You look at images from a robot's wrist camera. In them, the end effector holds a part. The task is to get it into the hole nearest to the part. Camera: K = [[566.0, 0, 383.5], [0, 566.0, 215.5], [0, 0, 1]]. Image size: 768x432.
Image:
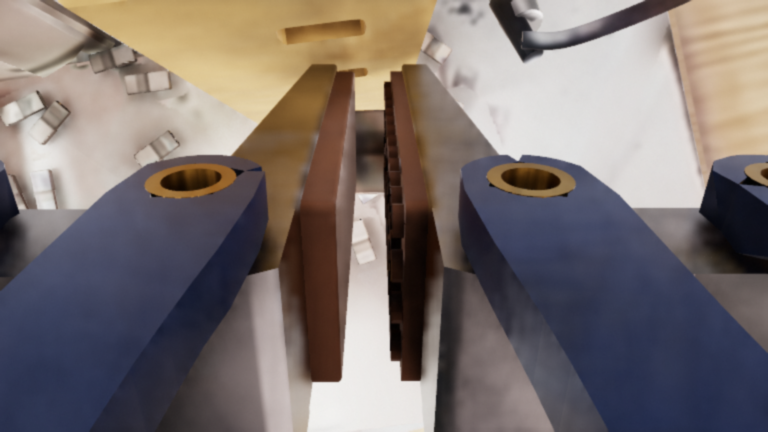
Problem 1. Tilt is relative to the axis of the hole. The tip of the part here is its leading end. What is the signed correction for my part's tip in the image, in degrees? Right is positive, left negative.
-6°

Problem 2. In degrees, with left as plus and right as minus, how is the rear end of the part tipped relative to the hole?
+6°

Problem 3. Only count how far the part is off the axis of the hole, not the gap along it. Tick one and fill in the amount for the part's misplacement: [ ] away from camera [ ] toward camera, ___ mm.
Toward camera, 3.6 mm

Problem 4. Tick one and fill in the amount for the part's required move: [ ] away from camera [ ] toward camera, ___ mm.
Away from camera, 3.6 mm

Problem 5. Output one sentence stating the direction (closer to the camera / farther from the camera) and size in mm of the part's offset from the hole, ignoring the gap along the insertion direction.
The part is 3.6 mm closer to the camera.

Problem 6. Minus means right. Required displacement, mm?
5.1 mm

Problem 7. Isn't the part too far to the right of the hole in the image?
Yes

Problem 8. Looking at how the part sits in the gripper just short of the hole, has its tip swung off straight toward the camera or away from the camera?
Its tip has swung 4° away from the camera.
